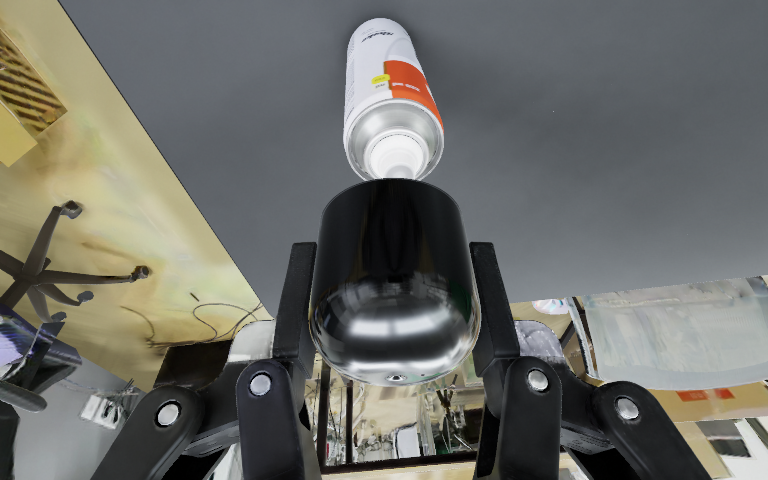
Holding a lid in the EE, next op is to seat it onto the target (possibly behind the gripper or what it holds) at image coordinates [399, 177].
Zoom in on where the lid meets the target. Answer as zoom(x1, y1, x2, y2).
zoom(200, 80, 500, 380)
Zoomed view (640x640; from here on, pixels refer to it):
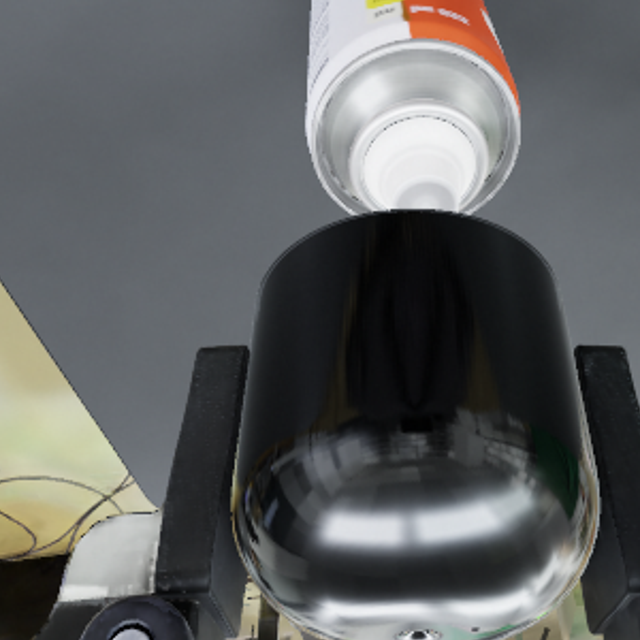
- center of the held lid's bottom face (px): (408, 321)
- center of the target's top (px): (425, 207)
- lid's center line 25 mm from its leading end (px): (412, 448)
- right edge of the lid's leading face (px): (561, 308)
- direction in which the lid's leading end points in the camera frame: [-0.01, -0.80, 0.60]
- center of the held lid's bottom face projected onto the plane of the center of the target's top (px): (394, 195)

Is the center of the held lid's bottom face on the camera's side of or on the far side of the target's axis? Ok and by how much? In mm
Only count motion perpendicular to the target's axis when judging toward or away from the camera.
4.2 mm to the camera's side

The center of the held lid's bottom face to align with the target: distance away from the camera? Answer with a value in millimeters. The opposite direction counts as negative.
+4.2

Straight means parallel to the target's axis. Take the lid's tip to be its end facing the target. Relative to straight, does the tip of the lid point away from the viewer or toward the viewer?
toward

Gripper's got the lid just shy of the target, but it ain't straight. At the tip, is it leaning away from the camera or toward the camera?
Toward

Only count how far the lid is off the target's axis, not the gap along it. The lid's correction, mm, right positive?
6.2 mm

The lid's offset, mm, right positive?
-6.2 mm

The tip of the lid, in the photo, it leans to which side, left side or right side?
right

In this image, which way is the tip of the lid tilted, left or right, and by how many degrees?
Right, 4 degrees
